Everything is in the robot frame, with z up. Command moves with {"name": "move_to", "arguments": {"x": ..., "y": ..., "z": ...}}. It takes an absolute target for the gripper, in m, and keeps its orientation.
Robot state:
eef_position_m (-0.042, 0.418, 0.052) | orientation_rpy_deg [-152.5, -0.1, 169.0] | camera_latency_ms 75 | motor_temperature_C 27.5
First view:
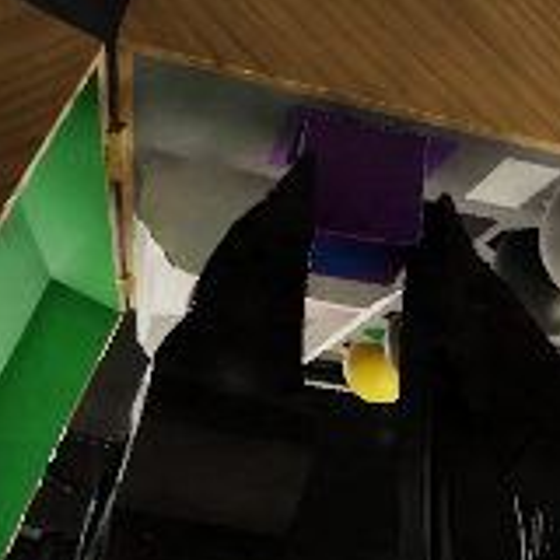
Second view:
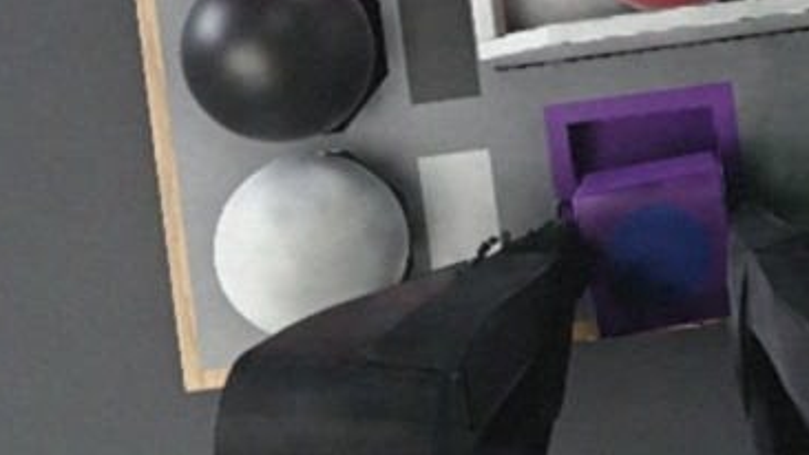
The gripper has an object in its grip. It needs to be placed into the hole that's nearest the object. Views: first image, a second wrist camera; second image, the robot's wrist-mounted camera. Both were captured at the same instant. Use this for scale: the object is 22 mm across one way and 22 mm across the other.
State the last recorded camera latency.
75 ms
